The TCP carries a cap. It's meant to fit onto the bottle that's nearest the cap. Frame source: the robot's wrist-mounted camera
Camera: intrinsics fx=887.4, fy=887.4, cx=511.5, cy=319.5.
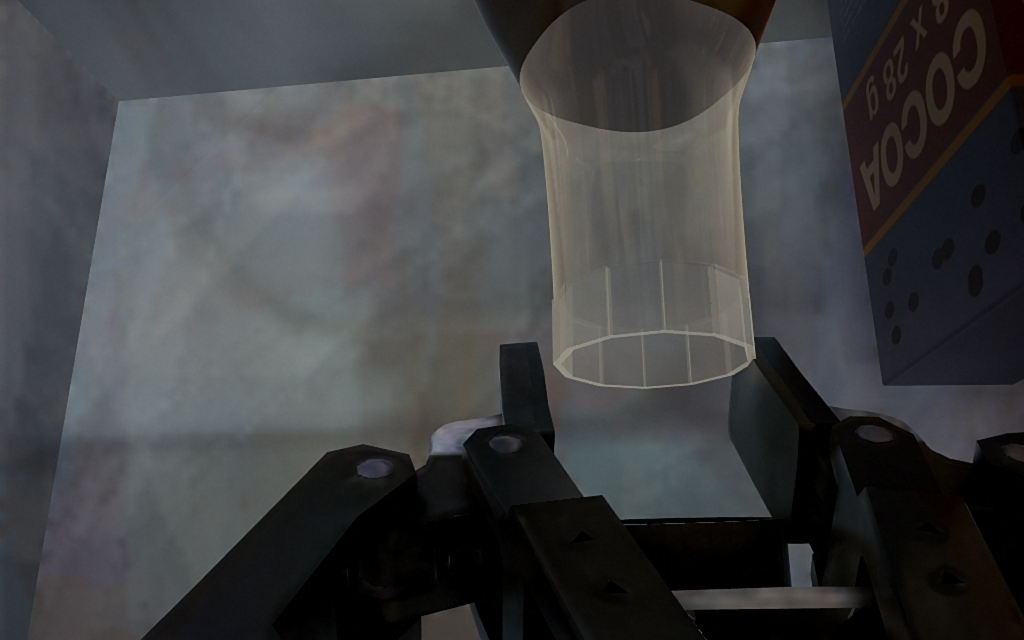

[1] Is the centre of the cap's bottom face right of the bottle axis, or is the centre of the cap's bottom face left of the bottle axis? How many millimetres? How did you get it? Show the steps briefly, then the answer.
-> Leading end at (659, 519), bottle at (653, 362)
Gap along the axis ≈ 26.9 mm
Pushed straight on, it lands at (650, 366)
Its miss has a component of 2.8 px left
Scale that way ≈ 5.7 px/mm
Offset = 2.8 / 5.7 = 0.5 mm
Answer: Left, 0.5 mm

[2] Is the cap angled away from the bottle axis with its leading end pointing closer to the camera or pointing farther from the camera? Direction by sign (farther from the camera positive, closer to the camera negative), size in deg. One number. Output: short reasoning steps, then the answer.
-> If it were straight, the cap would be seen about 84° from end-on
It's seen about 92° from end-on
Its back end leans 92 - 84 = 8° farther from the camera, so its leading end points closer to the camera
Answer: -8

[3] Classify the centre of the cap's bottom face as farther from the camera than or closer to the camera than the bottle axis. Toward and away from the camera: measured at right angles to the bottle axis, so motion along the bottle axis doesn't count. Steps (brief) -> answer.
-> Leading end at (659, 519), bottle at (653, 362)
Gap along the axis ≈ 26.9 mm
Pushed straight on, it lands at (650, 366)
Its miss has a component of 3.5 px farther from the camera
Scale that way ≈ 1.56 px/mm
Offset = 3.5 / 1.56 = 2.2 mm
Answer: Farther
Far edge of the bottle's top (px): (654, 388)
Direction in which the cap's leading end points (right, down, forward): [-0.03, -0.98, 0.20]
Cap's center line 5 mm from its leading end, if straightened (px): (660, 550)
